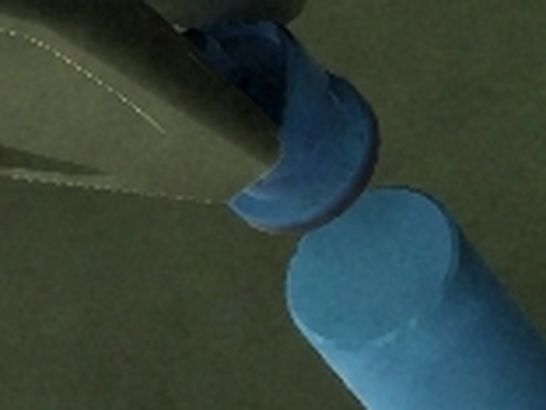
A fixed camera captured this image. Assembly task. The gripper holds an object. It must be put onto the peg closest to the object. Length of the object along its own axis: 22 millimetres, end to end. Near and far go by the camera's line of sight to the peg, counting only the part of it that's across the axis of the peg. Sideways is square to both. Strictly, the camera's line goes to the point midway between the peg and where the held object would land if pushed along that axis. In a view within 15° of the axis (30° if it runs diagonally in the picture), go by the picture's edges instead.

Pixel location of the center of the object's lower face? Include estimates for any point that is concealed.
[304, 158]
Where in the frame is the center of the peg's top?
[369, 264]
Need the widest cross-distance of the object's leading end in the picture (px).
172
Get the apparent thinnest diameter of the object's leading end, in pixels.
139
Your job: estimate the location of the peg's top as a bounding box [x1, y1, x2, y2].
[283, 182, 456, 348]
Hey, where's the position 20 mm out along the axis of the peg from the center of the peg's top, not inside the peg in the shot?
[270, 142]
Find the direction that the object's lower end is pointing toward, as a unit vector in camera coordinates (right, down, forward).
[0.37, 0.43, 0.82]
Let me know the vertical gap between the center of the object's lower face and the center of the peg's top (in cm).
0.89
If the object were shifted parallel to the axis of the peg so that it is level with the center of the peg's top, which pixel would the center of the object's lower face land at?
[347, 212]
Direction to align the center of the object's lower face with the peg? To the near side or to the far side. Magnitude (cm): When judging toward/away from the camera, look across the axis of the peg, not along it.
0.61 cm to the near side
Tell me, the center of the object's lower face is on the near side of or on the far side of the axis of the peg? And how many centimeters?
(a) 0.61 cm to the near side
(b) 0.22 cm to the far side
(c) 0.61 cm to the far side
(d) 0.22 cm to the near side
c
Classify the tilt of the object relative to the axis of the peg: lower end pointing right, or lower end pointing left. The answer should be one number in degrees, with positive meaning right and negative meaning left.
4
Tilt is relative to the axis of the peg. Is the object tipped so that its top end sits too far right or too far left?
left
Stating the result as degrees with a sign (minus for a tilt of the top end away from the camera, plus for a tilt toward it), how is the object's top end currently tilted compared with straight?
+6°
